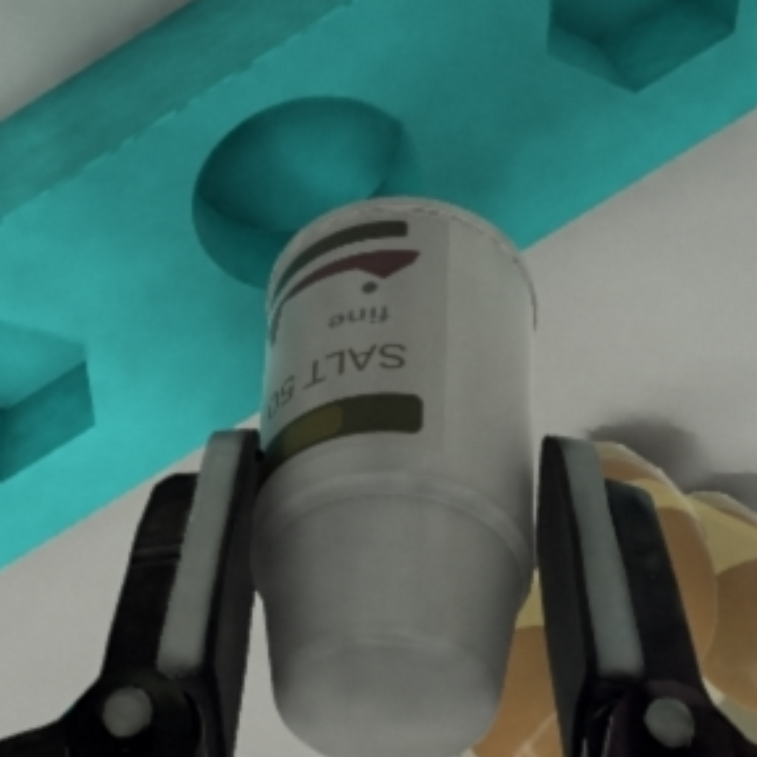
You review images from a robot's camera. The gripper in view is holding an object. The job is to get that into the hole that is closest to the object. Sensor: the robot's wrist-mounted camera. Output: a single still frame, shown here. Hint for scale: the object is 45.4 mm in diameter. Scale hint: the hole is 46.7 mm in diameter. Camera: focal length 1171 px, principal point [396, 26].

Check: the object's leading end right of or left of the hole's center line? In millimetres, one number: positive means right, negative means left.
+9.3
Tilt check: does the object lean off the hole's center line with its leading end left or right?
right
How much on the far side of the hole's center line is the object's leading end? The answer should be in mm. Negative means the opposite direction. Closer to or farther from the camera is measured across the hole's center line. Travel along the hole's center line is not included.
-0.8
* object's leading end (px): [402, 302]
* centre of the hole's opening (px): [312, 198]
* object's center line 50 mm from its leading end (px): [398, 567]
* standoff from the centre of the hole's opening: 36.4 mm
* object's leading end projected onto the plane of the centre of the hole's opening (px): [356, 179]
